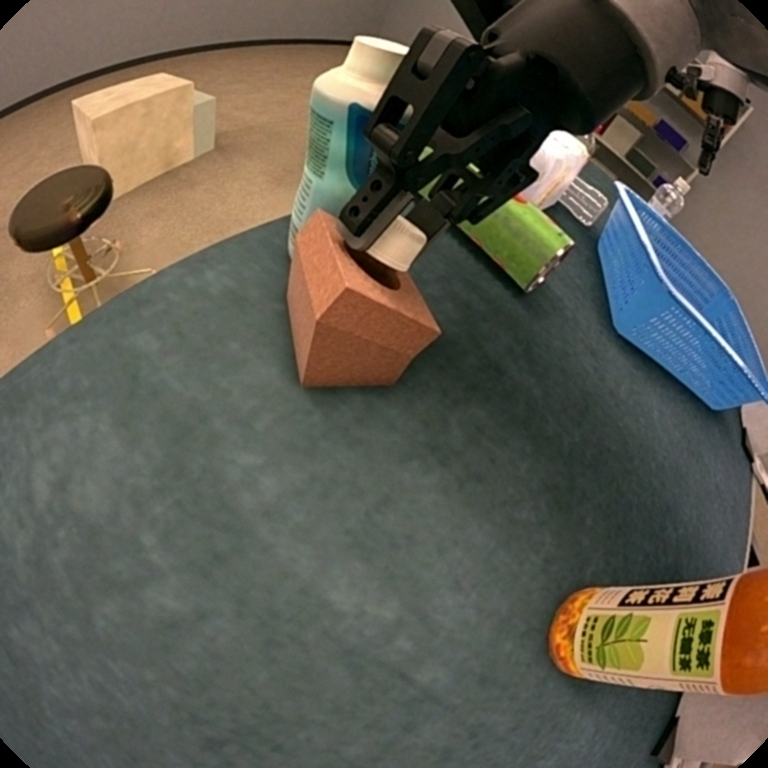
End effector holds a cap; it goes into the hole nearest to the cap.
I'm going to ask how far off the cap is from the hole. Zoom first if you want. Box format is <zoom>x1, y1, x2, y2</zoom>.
<zoom>320, 210, 460, 350</zoom>
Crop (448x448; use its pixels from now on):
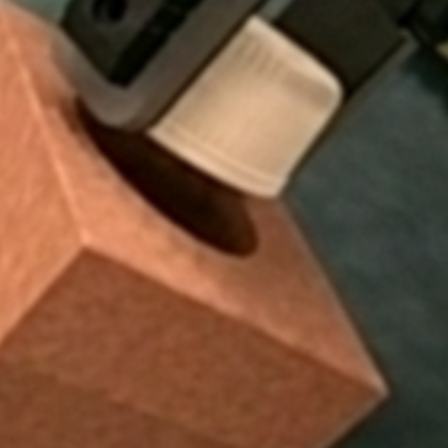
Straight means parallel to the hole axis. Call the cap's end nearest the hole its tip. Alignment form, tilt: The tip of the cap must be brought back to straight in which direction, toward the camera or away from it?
The tip must be brought back 5° away from the camera.
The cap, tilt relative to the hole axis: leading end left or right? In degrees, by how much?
Right, 8°
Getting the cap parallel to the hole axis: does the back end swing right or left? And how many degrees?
Right, 8°
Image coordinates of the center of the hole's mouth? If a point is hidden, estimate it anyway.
(169, 169)
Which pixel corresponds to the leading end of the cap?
(179, 127)
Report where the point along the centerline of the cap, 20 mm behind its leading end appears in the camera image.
(247, 32)
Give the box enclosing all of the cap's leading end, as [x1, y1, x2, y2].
[79, 62, 276, 196]
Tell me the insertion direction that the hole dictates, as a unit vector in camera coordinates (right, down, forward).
[-0.66, 0.56, 0.49]
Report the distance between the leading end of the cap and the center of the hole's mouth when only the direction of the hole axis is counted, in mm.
6.1 mm
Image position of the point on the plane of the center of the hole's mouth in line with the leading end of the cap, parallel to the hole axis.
(156, 152)
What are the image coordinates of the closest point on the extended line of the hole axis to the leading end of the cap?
(193, 144)
